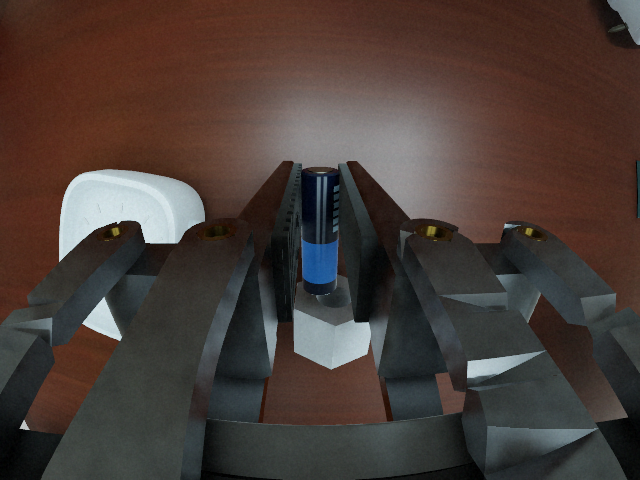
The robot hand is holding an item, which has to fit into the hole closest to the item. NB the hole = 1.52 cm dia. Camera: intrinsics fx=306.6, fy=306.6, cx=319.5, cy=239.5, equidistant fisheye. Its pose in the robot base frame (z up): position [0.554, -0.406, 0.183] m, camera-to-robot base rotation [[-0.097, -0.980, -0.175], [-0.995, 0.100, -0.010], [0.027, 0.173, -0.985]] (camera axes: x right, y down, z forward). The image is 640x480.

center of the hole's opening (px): (334, 296)
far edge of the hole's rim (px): (334, 286)
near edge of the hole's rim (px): (333, 307)
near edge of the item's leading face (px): (318, 298)
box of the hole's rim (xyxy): [316, 286, 352, 307]
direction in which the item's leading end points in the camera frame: [-0.01, 0.90, 0.43]
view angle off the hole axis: 53 deg
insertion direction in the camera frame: [-0.04, 0.89, 0.44]
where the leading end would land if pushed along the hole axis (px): (319, 295)
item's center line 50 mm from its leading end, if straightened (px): (325, 170)
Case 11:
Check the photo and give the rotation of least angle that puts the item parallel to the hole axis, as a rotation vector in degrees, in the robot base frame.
[0, -1, -2]
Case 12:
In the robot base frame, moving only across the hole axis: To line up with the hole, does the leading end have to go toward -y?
yes
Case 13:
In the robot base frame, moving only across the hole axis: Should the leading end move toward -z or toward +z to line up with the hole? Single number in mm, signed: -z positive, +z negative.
-0.2
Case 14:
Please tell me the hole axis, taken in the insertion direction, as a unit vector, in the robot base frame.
[-0.95, 0.13, -0.28]
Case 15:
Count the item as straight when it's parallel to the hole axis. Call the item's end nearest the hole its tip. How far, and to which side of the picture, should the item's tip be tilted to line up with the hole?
2° to the left
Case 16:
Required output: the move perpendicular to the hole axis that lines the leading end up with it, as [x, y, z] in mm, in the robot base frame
[-0.9, -6.4, 0.2]
